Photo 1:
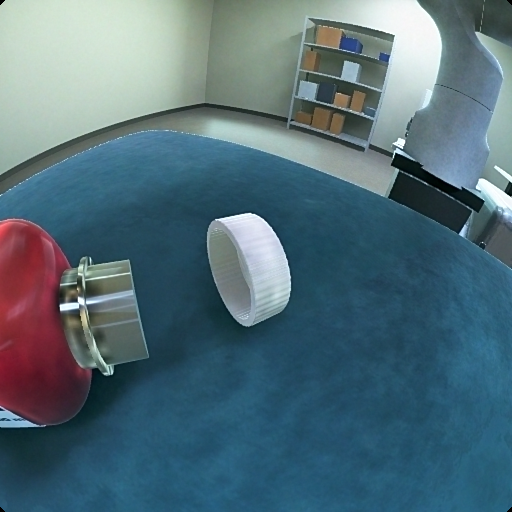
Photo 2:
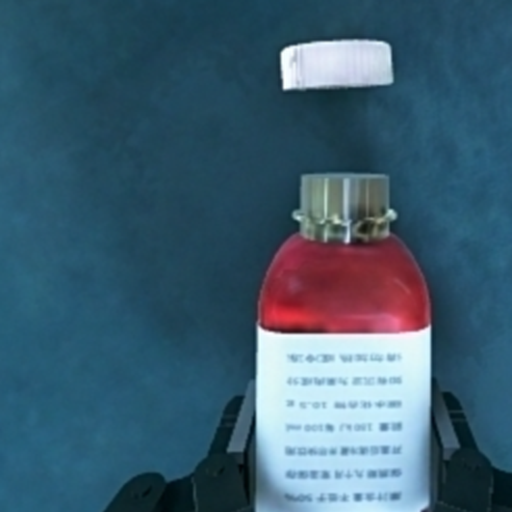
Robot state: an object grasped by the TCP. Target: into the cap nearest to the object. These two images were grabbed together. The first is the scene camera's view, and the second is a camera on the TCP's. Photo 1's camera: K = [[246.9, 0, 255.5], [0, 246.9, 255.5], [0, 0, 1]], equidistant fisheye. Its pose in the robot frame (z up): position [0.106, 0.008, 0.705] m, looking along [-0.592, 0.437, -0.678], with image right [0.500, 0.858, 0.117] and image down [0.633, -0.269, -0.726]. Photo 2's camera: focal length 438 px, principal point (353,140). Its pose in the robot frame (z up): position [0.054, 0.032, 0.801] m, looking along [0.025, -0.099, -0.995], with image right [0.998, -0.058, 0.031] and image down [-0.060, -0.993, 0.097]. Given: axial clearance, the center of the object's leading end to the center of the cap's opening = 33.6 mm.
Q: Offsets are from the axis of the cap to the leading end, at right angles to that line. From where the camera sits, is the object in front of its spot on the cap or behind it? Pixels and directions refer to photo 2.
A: behind
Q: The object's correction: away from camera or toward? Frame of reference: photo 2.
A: Toward the camera.
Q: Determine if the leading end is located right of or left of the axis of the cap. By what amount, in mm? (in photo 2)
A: right, 0.5 mm
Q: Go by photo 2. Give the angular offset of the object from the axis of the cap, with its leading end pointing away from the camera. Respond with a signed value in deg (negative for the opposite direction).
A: 7
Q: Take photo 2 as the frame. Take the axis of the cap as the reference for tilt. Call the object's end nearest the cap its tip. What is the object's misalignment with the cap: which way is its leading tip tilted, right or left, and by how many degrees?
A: Right, 4 degrees
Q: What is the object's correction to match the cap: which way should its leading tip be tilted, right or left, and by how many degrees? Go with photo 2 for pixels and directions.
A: Left, 4 degrees
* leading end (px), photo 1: (137,308)
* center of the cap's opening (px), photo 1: (227,274)
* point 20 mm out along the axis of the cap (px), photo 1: (173,292)
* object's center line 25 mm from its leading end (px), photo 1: (68,320)
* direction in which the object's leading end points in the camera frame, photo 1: [0.87, -0.14, 0.47]
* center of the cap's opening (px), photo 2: (338,86)
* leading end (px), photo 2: (345,175)
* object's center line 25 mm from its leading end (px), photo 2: (344,241)
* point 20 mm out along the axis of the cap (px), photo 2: (341,140)
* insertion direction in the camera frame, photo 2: [-0.06, -0.99, -0.10]
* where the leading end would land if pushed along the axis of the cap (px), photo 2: (339,86)
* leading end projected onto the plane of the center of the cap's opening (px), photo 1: (227,279)
